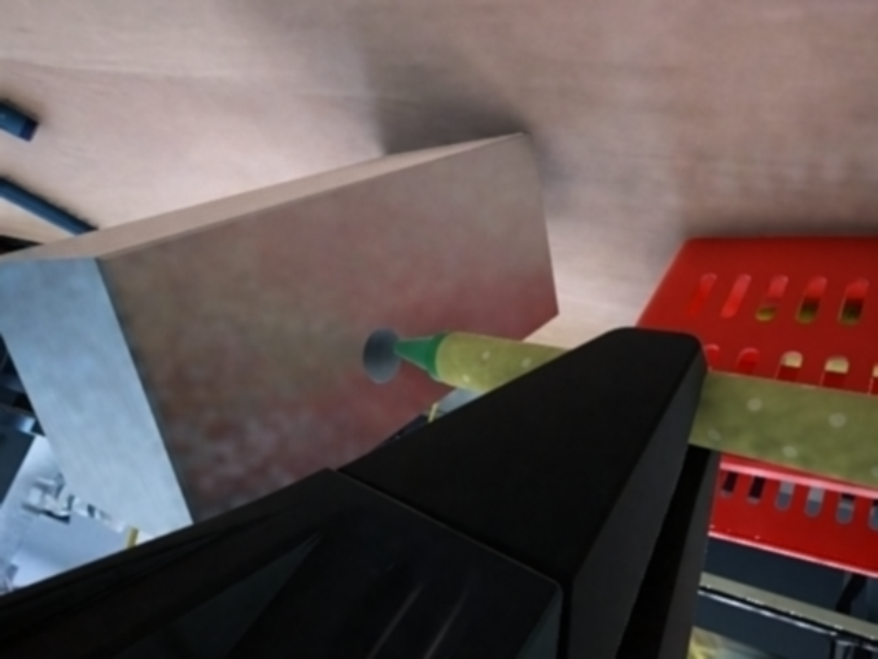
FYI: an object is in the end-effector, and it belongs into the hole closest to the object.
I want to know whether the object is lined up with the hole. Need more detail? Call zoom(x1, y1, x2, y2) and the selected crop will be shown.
zoom(290, 190, 570, 470)
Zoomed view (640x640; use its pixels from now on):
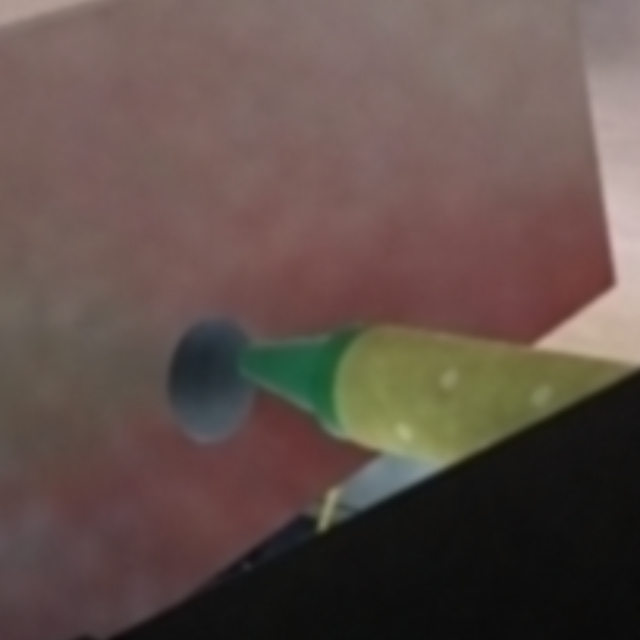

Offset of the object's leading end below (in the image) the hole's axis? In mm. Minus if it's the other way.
-1.7

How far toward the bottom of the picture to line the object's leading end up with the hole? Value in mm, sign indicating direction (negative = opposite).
+1.7

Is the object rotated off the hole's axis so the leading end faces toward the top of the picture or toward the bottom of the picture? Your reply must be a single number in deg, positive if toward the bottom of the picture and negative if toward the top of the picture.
-4

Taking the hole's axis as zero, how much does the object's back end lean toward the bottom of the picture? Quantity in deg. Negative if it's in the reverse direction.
+4

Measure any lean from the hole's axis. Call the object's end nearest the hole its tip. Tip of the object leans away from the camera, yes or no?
Yes

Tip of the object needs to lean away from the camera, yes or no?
No
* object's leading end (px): [246, 359]
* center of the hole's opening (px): [214, 379]
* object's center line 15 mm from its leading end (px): [390, 388]
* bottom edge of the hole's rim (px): [207, 443]
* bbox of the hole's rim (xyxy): [167, 316, 257, 442]
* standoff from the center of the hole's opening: 3.0 mm
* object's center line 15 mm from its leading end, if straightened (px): [412, 375]
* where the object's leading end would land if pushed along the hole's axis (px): [216, 357]
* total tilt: 9°
